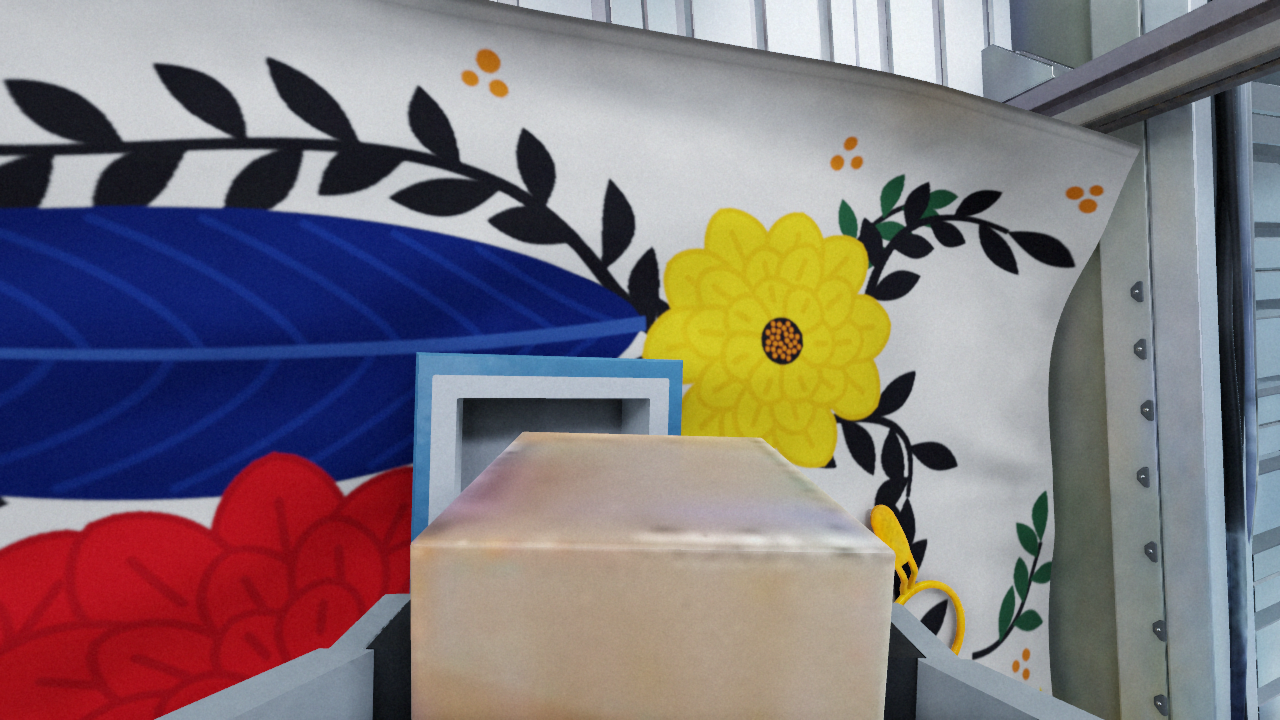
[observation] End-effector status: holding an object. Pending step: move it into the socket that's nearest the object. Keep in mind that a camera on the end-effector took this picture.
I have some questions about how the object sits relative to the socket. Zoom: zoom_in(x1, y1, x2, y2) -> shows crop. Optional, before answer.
zoom_in(340, 110, 950, 720)
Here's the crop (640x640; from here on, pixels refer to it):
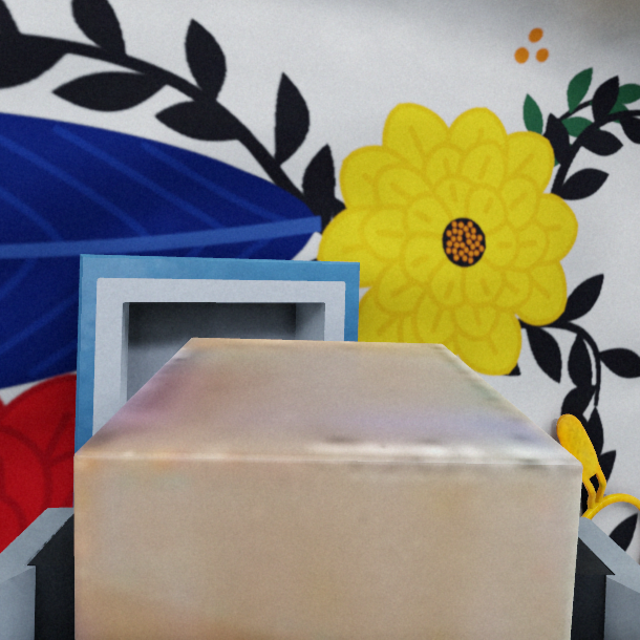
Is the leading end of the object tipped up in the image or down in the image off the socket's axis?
up
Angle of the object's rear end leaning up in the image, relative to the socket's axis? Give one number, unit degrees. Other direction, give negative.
-4
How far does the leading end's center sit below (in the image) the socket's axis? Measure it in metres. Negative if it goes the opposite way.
+0.0055
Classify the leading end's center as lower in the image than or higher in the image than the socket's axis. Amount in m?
lower, 0.0055 m
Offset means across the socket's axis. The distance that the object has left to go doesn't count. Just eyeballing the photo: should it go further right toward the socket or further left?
It should go further left.
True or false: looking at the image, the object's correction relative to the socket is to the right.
False
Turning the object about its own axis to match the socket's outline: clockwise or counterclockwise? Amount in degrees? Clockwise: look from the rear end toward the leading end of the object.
clockwise, 1 degree
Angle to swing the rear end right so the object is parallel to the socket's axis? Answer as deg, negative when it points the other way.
+17
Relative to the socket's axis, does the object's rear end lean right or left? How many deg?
left, 17 degrees
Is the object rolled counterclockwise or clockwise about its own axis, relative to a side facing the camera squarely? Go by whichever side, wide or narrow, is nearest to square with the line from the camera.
clockwise
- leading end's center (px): [313, 462]
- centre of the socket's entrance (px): [227, 403]
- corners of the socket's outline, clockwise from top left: [122, 302], [325, 302], [320, 492], [116, 517]
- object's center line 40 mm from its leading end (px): [319, 588]
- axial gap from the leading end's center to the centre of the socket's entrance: 0.0351 m
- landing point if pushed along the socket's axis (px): [278, 416]
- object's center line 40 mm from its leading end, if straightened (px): [390, 563]
